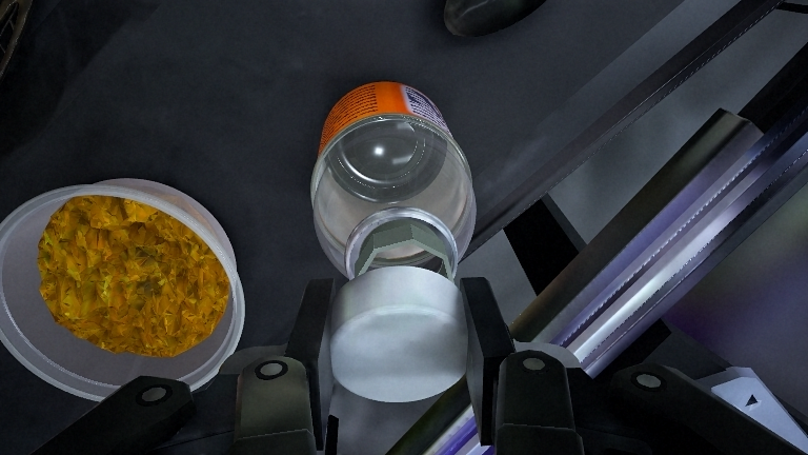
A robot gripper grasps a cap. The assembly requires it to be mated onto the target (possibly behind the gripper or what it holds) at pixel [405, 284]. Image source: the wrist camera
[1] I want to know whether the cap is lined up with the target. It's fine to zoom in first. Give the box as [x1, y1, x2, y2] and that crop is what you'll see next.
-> [250, 160, 510, 420]
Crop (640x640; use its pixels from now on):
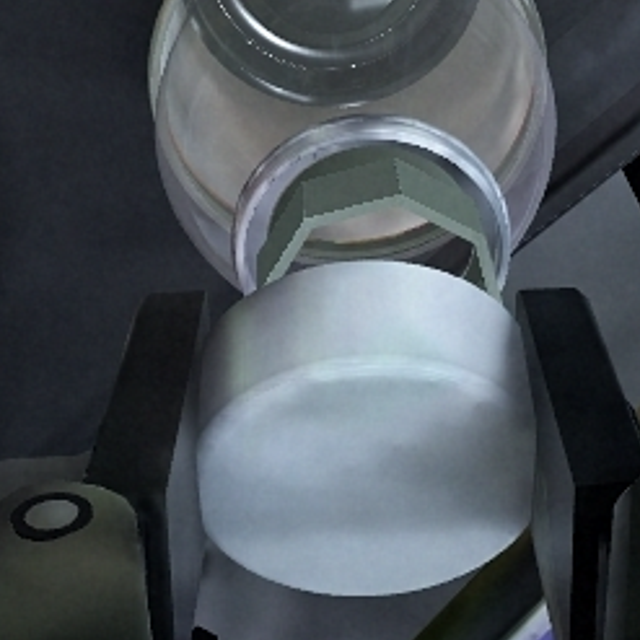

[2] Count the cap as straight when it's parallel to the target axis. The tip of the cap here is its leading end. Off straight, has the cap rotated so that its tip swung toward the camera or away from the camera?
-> Toward the camera

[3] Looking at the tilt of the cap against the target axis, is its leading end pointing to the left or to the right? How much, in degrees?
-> right, 2°

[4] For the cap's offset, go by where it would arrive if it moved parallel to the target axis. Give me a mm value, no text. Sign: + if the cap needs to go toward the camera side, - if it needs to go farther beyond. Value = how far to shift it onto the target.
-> -5
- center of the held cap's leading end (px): (363, 384)
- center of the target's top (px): (382, 307)
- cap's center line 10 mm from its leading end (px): (368, 462)
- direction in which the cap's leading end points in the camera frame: [-0.05, -0.63, 0.77]
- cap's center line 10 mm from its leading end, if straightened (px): (369, 442)
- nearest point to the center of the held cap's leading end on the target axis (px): (397, 419)
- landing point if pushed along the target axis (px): (352, 275)
